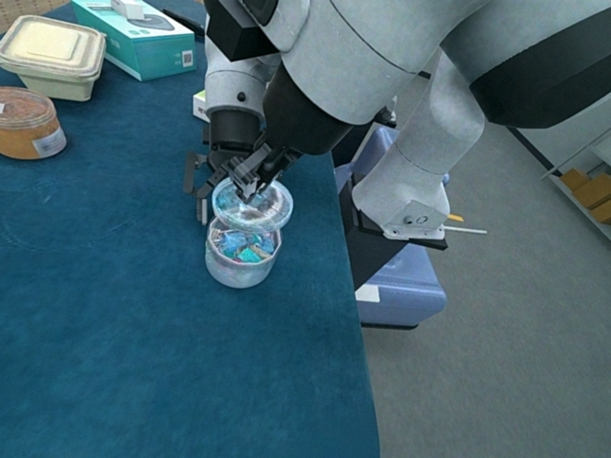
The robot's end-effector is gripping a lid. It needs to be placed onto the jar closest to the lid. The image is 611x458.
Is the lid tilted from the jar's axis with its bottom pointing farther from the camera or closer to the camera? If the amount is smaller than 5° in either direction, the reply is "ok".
ok

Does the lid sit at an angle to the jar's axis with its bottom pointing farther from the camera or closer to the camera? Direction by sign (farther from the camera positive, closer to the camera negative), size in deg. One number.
-2

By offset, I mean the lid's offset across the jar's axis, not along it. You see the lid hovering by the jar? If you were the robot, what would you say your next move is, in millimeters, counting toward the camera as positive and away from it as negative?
+28.8 mm

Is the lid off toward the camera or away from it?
away

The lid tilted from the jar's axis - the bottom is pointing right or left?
right

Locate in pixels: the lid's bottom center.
[253, 205]

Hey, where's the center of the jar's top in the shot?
[246, 233]

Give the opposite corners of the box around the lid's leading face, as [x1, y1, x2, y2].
[212, 180, 291, 235]

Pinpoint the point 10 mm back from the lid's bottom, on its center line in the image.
[254, 199]

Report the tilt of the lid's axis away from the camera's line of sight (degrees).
46

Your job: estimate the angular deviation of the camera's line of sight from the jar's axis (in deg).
37

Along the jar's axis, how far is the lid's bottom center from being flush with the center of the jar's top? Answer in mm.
25.9 mm

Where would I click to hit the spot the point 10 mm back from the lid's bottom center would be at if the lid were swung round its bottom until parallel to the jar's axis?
[254, 200]

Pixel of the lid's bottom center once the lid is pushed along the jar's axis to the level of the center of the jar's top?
[250, 217]
